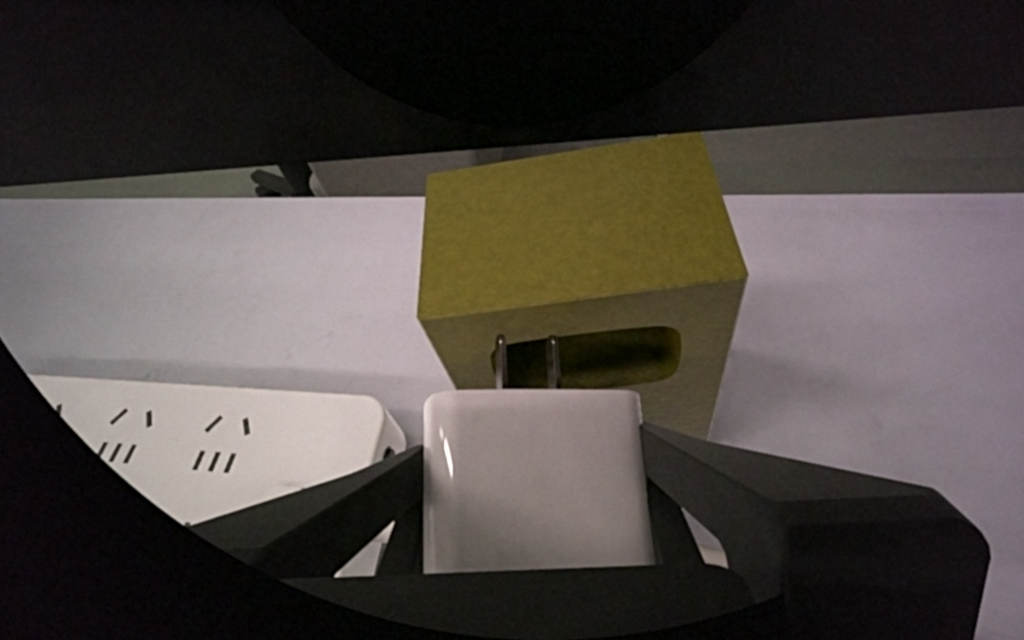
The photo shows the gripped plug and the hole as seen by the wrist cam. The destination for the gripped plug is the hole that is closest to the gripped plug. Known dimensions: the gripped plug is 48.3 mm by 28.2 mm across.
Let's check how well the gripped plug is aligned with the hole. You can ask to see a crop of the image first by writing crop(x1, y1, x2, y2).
crop(210, 70, 780, 640)
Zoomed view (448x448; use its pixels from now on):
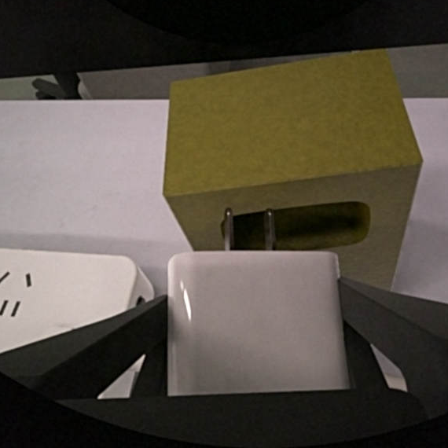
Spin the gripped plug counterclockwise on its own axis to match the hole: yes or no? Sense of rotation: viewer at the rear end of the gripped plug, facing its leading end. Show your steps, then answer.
Across its leading end, its midline runs from [225, 208] to [270, 208]
Matched to the hole, that would run from [225, 210] to [271, 206]
So it's rolled about 21° clockwise
=> Yes
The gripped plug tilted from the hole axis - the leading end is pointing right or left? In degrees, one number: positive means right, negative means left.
+1
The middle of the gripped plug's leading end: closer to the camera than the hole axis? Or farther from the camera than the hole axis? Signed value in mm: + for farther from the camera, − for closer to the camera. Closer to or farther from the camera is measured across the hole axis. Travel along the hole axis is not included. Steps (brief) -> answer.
Leading end at [248, 208], hole at [295, 231]
Gap along the axis ≈ 4.8 mm
Pushed straight in, it lands at [247, 195]
Its miss has a component of 39.4 px closer to the camera
Scale that way ≈ 1.6 px/mm
Offset = 39.4 / 1.6 = 24.6 mm
=> -24.6
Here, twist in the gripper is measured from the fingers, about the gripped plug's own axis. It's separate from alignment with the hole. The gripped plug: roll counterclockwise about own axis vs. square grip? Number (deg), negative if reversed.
-16
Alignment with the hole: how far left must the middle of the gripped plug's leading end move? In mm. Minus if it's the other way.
-14.7
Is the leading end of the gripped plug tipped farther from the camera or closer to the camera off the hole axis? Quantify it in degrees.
Closer, 17°
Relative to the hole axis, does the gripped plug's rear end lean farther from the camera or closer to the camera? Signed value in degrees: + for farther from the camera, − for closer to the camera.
+17
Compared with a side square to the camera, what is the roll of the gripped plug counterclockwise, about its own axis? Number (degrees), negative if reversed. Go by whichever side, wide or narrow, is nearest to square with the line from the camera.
-14
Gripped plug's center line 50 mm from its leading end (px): [257, 383]
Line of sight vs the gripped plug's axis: 73°
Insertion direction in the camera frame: [-0.03, -0.82, 0.57]
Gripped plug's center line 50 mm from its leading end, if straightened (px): [257, 378]
